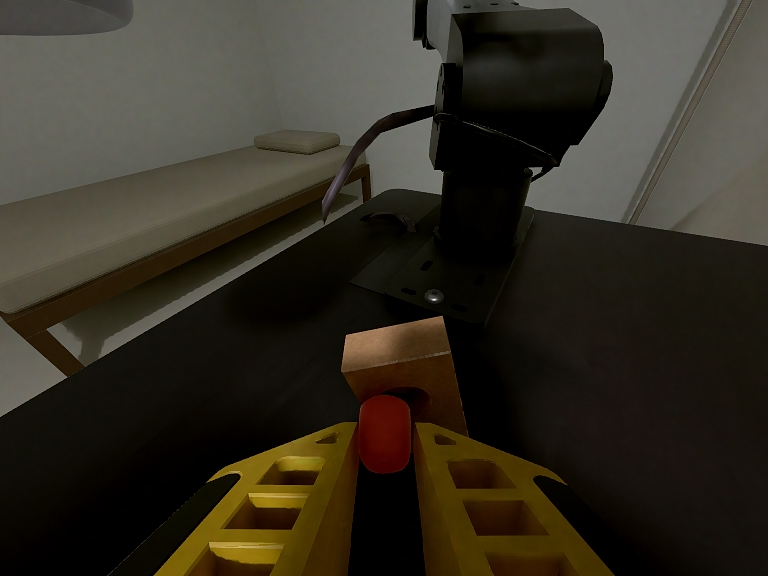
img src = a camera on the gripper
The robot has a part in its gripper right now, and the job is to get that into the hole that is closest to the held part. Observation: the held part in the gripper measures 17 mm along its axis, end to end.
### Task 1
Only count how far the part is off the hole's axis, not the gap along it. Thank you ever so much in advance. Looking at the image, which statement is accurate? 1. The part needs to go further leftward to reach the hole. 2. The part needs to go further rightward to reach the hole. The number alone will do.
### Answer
2
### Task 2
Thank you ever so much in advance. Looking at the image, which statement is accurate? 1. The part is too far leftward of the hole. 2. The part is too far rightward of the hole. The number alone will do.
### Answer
1
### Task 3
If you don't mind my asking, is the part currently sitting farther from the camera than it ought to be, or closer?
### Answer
closer
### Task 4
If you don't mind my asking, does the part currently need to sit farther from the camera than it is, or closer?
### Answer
farther
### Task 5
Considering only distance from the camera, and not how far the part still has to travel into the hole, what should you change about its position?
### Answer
Move it farther from the camera
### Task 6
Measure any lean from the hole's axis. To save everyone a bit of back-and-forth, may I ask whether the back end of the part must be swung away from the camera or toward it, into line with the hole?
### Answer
Away
